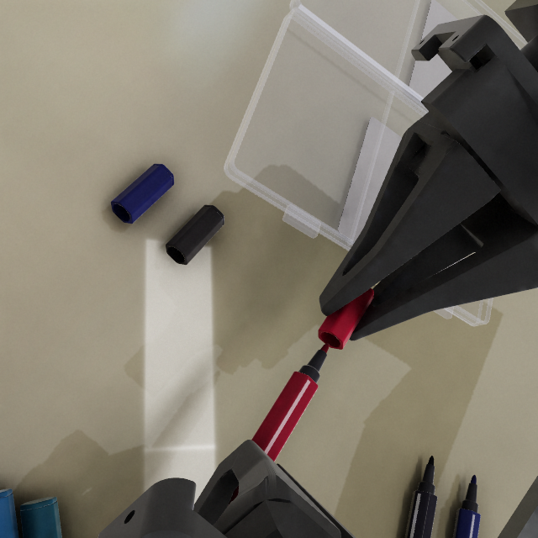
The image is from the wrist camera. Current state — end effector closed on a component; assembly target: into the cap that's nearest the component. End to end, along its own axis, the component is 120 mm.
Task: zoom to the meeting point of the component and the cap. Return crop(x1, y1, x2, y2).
crop(230, 290, 360, 420)
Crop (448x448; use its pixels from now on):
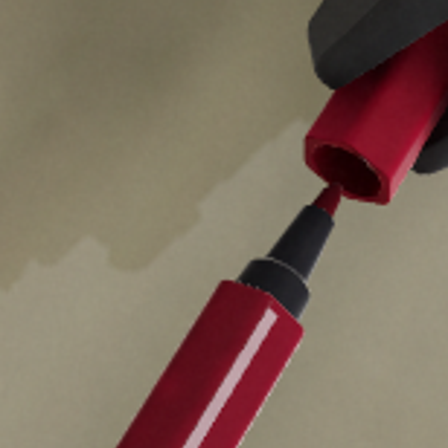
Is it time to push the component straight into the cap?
Not yet. Shift the component 1.7 mm away from the camera. Then guide it straight in.
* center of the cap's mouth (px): (345, 171)
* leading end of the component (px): (339, 182)
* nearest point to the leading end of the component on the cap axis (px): (335, 188)
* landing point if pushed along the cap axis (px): (350, 165)
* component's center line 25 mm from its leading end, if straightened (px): (220, 370)
